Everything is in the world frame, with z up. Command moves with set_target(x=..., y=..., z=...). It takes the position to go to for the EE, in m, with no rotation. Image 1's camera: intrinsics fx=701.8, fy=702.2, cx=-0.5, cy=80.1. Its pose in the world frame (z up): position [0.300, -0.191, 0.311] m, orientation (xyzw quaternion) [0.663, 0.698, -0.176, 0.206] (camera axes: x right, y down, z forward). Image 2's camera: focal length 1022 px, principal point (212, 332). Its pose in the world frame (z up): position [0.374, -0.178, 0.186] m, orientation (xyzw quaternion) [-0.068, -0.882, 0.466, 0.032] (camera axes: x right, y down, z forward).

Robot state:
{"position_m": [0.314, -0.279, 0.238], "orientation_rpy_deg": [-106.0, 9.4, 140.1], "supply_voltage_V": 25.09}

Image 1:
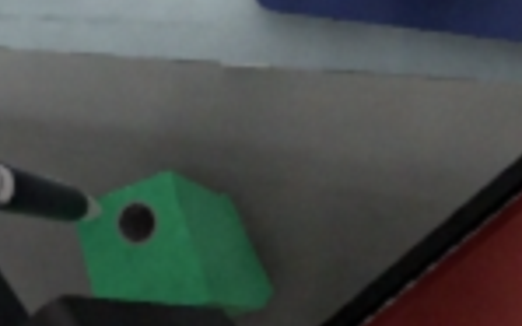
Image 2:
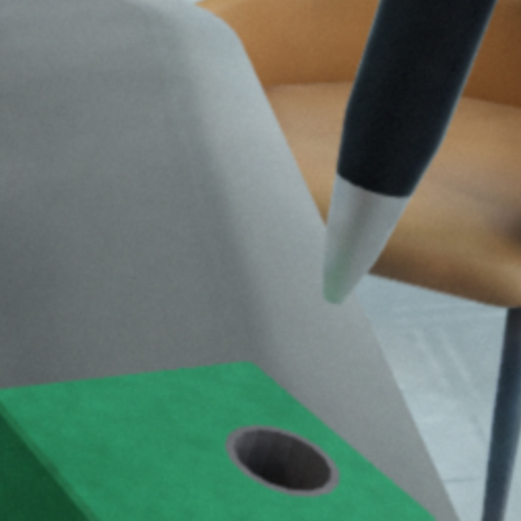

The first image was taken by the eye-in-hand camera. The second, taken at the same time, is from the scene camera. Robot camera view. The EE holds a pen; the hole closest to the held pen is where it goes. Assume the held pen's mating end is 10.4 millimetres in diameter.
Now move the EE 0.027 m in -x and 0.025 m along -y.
set_target(x=0.287, y=-0.304, z=0.238)
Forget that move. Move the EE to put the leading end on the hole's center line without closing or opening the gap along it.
set_target(x=0.314, y=-0.276, z=0.238)
